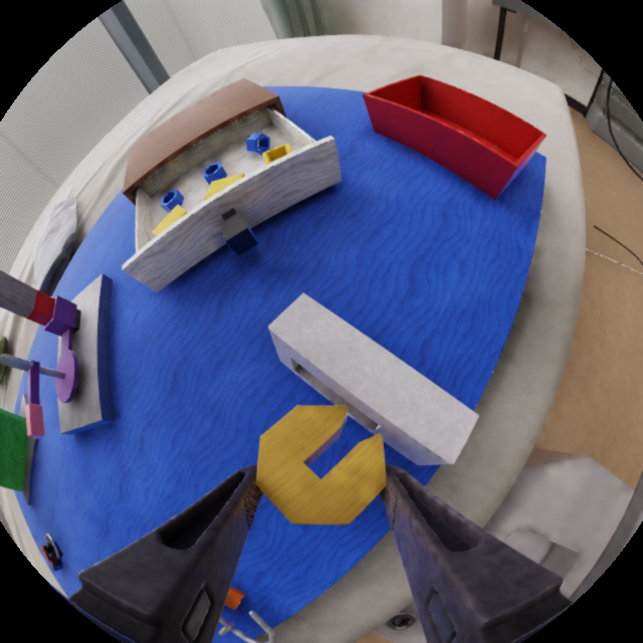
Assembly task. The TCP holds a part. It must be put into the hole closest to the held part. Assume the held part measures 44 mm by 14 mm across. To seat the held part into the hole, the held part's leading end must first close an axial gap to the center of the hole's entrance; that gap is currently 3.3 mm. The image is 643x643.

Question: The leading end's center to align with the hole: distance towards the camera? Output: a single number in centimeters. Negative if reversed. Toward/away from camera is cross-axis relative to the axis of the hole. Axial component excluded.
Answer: -0.38
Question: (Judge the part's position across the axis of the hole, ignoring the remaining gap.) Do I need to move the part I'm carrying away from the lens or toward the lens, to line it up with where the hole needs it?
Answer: I need to move it away from the lens.
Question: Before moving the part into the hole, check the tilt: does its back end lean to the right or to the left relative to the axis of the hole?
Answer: Left
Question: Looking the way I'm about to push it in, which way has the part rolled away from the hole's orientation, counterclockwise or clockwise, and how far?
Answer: Counterclockwise, 8°.
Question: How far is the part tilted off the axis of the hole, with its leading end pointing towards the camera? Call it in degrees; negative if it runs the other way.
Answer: -6
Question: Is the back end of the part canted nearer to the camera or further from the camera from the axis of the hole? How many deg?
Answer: 6° nearer
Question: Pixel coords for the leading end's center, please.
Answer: (361, 426)
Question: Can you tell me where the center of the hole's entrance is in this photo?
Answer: (333, 396)
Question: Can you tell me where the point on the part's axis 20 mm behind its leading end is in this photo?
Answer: (325, 462)
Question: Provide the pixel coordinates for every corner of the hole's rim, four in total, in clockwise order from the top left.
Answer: (290, 357), (380, 426), (373, 431), (294, 369)
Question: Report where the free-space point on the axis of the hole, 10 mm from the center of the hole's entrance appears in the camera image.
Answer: (317, 414)
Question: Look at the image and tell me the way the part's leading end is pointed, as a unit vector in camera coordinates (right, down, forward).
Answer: [0.71, -0.54, 0.46]
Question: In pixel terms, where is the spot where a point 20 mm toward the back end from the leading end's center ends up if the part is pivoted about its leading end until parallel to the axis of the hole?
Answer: (329, 466)
